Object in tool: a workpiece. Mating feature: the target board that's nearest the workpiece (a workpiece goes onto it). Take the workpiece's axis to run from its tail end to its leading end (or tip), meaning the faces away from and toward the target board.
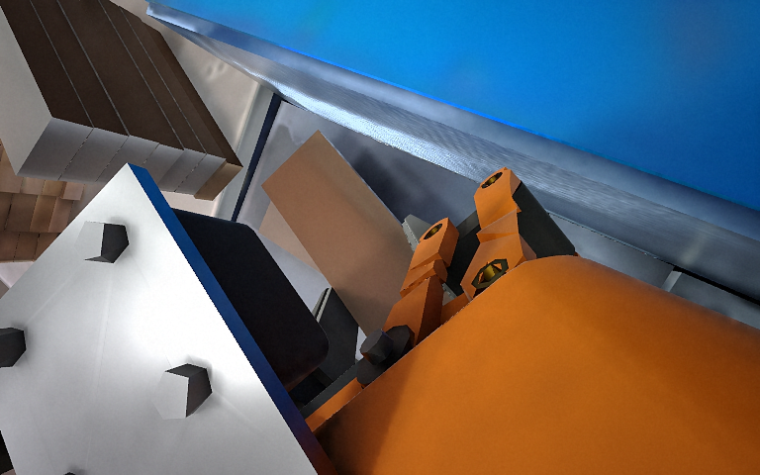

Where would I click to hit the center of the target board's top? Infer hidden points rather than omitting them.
(380, 267)
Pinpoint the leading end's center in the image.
(393, 281)
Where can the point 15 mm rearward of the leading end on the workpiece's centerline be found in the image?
(384, 280)
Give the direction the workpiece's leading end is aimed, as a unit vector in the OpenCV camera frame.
[0.31, 0.17, 0.93]
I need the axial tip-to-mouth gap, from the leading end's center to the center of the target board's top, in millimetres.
13.3 mm
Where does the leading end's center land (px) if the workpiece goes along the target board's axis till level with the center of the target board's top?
(401, 278)
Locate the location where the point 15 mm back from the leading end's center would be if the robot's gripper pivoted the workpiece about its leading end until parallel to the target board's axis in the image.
(383, 285)
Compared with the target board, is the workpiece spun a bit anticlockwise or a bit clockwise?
clockwise
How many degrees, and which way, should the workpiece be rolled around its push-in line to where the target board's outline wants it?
19.9° counterclockwise.
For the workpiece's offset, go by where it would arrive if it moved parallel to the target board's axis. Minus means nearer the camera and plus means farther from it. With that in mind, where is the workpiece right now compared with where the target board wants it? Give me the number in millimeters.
-10.2 mm
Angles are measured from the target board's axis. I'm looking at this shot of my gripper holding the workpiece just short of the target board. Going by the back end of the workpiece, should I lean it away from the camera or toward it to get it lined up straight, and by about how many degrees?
Away from the camera, 6.3°
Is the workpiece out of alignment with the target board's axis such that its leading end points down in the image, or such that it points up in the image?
Down
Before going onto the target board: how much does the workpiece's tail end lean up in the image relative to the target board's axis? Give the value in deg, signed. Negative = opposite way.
8.6
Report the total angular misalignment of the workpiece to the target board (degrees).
10.6 degrees
